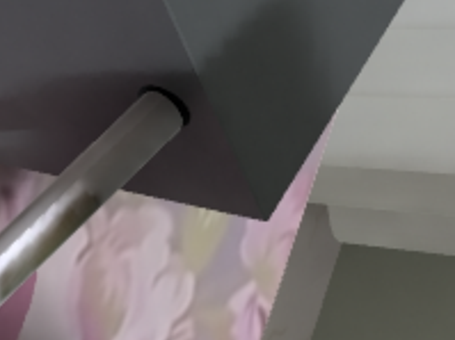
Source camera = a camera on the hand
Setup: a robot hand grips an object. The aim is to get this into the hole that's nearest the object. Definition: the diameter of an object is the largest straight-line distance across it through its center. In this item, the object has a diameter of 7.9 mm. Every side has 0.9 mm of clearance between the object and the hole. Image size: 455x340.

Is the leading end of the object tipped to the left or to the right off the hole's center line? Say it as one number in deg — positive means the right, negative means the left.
11

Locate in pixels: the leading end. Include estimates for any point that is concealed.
(163, 110)

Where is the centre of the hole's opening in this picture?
(164, 106)

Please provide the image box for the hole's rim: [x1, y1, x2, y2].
[137, 84, 190, 127]

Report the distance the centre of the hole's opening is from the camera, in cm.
23.4 cm

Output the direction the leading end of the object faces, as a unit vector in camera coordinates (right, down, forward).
[0.69, -0.66, 0.32]

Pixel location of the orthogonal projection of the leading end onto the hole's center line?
(158, 114)

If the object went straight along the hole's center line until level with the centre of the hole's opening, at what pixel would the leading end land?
(169, 102)

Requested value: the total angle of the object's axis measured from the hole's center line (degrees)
11°
